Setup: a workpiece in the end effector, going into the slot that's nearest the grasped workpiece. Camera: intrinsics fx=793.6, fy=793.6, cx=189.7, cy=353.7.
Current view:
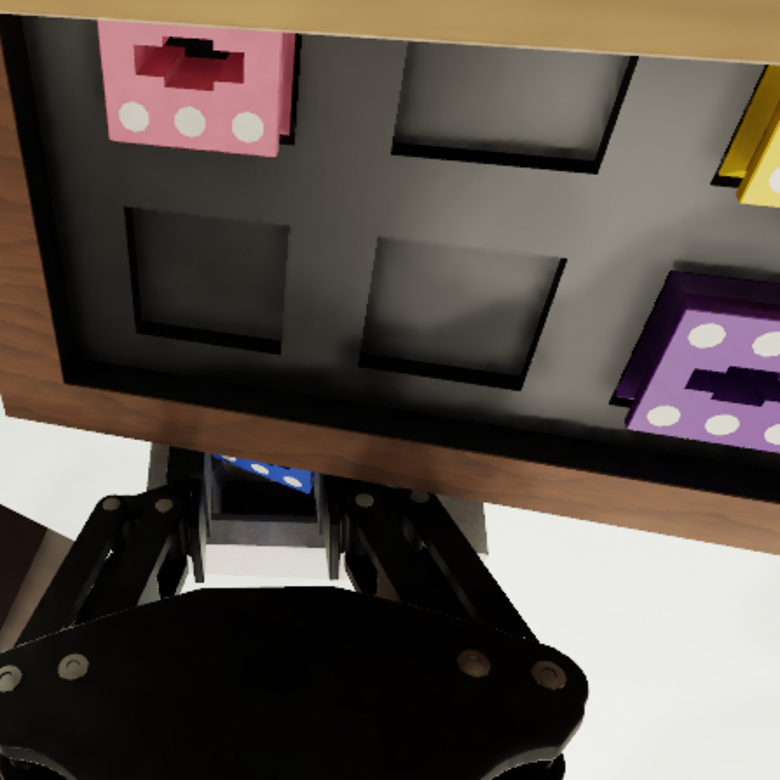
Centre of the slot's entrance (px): (269, 488)
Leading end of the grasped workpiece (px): (268, 457)
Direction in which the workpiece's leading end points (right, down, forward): [0.09, 0.50, 0.86]
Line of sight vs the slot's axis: 18°
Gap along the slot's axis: 3.5 mm
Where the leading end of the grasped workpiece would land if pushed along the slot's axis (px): (269, 462)

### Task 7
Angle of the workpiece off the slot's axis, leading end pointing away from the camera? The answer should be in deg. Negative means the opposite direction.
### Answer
-2

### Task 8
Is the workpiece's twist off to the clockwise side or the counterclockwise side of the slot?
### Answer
clockwise

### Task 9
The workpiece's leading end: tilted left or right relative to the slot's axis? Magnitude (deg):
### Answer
Left, 4°

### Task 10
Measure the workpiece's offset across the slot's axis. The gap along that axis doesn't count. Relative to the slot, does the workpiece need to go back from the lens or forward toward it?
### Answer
Forward toward the lens, 6.5 mm.

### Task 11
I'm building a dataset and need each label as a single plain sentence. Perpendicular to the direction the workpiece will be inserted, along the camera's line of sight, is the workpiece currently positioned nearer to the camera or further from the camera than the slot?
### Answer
It is positioned further from the camera.
